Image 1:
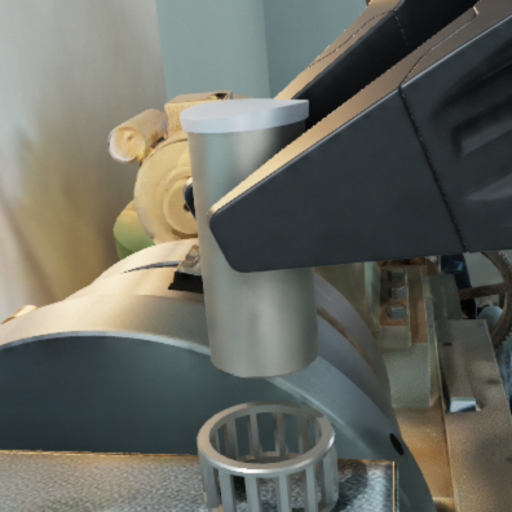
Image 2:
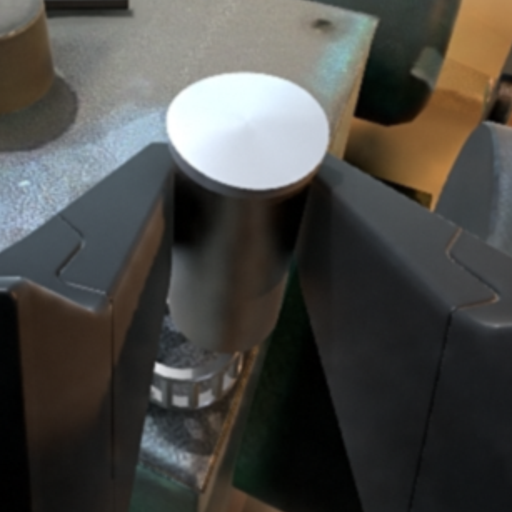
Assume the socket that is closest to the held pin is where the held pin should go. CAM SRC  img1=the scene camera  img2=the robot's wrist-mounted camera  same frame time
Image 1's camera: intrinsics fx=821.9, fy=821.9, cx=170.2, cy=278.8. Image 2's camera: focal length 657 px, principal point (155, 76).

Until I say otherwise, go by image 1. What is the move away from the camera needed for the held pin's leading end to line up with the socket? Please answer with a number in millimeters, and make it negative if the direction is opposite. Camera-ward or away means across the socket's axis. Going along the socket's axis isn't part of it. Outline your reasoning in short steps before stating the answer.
Image 1: bottom at (264, 356), socket at (264, 432)
Image 2: bottom at (223, 301), socket at (183, 317)
Let g be the gap along the axis, d the offset away from image 1's camera, and s the offset to the right in image 1
s ≈ 1.3 mm
In image 1 it looks 13.7 mm out along the axis: 0.86 g + 0.51 d = 13.7
In image 2 it looks 7.2 mm across the axis (right is positive): 0.98 d - 0.22 s = 7.2
Solving: g = 11.4 mm, d = 7.6 mm
So: -7.6
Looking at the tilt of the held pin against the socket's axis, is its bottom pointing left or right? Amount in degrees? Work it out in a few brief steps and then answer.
Bottom at (264, 356)
30 mm back along its center line: (251, 197)
If it were straight, that would be at (250, 198)
The difference has a component of 0.9 px right
At about 5.84 px/mm, that's 0.9 / 5.84 = 0.2 mm
Its top leans asin(0.2 / 30) = 0° that way
So: 0°
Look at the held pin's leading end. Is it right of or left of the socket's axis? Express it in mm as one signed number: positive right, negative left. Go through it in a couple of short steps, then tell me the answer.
Bottom at (264, 356), socket at (264, 432)
Gap along the axis ≈ 11.5 mm
Pushed straight in, it lands at (269, 411)
Its miss has a component of 6.9 px right
Scale that way ≈ 5.46 px/mm
Offset = 6.9 / 5.46 = 1.3 mm
So: 1.3
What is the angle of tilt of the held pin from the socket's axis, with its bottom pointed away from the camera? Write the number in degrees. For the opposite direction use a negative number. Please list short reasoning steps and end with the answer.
If it were straight, the held pin would be seen about 65° from end-on
It's seen about 66° from end-on
Its top leans 66 - 65 = 1° farther from the camera, so its bottom points closer to the camera
So: -1
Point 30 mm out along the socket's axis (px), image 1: (250, 276)
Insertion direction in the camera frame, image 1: [0.12, 0.94, 0.33]
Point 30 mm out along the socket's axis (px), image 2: (184, 224)
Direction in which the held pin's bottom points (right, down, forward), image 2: [0.00, 0.75, 0.66]
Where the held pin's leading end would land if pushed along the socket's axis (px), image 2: (220, 333)
